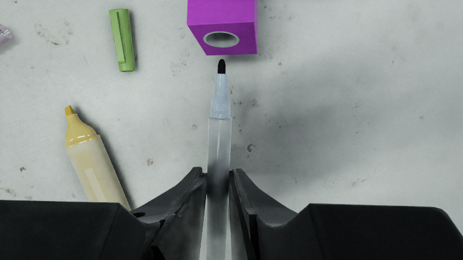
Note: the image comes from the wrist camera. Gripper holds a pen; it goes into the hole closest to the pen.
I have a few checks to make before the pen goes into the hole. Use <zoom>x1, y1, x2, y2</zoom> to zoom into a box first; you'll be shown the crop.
<zoom>130, 0, 280, 150</zoom>
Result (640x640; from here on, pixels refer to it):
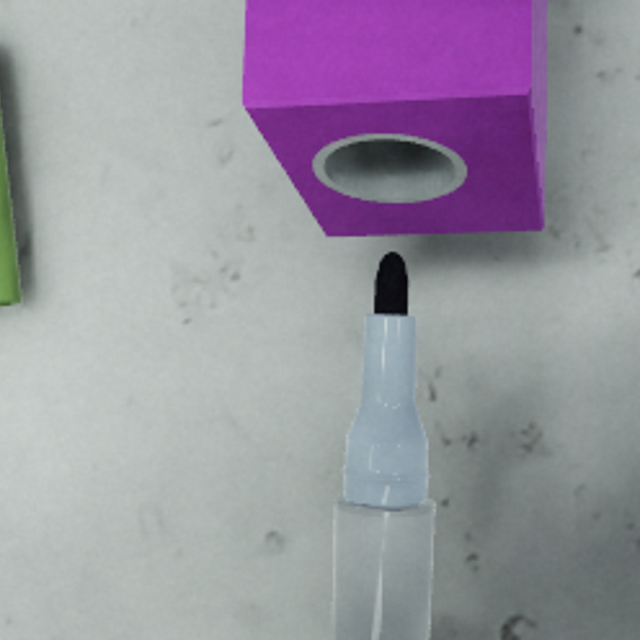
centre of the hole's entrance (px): (390, 170)
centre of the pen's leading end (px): (392, 252)
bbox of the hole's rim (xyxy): [323, 139, 456, 198]
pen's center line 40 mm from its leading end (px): (382, 566)
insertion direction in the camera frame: [0.02, -1.00, 0.08]
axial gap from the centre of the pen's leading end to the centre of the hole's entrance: 9 mm
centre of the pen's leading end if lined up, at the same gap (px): (388, 244)
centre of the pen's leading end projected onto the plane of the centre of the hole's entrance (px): (394, 179)
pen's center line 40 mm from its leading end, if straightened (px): (383, 576)

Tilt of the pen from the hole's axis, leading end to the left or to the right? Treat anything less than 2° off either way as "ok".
ok

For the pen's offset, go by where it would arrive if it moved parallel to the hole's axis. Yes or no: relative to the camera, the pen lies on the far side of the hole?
Yes

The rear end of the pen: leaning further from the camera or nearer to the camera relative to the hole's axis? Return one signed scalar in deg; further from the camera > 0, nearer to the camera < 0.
18

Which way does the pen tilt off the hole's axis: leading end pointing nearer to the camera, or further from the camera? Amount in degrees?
nearer, 18°
